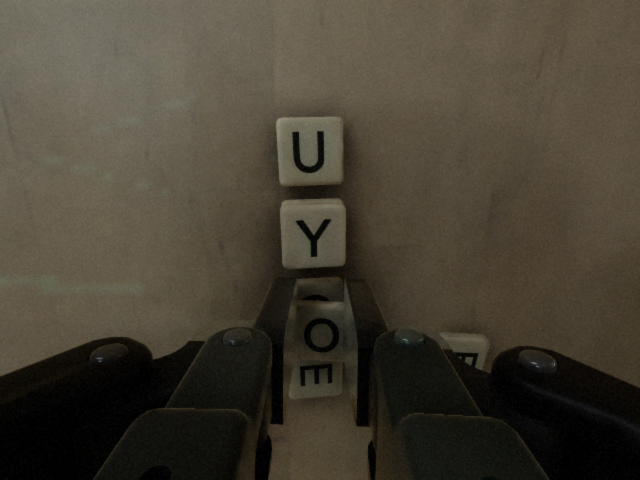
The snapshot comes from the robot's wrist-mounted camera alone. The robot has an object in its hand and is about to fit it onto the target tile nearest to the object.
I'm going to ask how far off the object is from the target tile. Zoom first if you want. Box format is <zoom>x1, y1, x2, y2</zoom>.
<zoom>280, 260, 430, 410</zoom>
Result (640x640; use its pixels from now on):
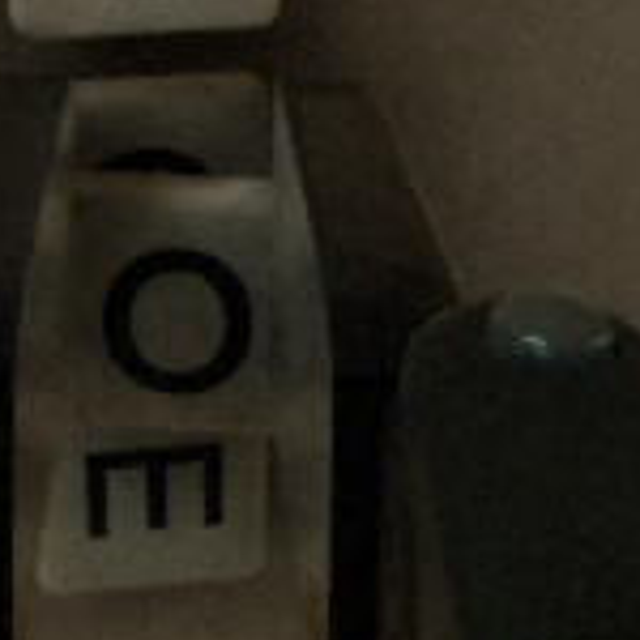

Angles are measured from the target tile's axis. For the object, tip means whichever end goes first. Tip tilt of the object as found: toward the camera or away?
As found, the tip is tilted 3° away from the camera.

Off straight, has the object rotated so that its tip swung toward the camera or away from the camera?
Away from the camera

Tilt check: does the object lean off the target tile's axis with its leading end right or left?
Right

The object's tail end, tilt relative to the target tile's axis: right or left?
Left

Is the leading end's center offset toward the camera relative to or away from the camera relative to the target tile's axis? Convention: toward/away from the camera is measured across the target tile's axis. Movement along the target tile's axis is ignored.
Away

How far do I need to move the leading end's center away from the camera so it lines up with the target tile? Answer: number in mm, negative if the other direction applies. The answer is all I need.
-5.2

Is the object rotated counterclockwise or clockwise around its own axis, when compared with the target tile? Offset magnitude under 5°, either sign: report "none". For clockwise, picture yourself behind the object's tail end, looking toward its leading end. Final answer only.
none

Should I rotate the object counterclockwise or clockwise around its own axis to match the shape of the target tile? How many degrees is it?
3° counterclockwise
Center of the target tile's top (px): (148, 213)
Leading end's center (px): (176, 289)
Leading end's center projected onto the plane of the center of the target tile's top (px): (171, 270)
